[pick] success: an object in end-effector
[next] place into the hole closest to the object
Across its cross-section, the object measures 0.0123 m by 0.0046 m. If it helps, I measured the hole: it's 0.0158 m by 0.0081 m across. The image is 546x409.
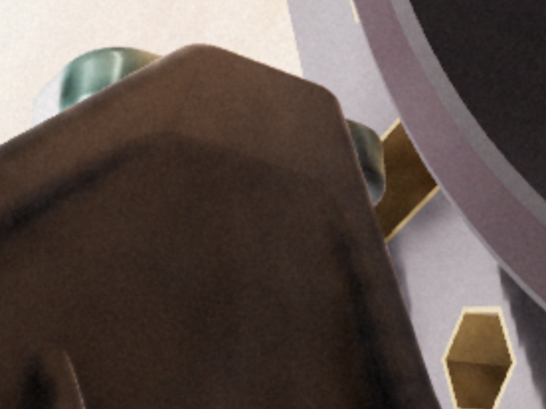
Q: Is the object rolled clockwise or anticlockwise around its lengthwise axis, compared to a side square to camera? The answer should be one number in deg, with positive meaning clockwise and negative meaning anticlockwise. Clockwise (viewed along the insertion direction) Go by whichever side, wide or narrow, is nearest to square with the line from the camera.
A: -34
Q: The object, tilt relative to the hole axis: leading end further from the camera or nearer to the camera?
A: Further
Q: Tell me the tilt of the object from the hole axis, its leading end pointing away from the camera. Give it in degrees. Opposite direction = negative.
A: 2
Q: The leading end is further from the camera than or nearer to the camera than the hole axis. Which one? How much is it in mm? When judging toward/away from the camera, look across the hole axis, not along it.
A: 2.9 mm nearer
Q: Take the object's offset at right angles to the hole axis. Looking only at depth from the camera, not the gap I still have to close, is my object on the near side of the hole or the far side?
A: It's on the near side.
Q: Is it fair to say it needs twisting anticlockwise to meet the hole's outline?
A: Yes
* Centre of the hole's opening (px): (420, 149)
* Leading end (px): (357, 194)
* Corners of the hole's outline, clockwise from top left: (463, 51), (488, 132), (379, 244), (360, 164)
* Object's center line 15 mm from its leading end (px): (187, 143)
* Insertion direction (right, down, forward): [0.82, 0.19, 0.53]
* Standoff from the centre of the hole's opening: 6.9 mm
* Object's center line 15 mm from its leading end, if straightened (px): (179, 163)
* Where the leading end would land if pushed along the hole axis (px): (430, 207)
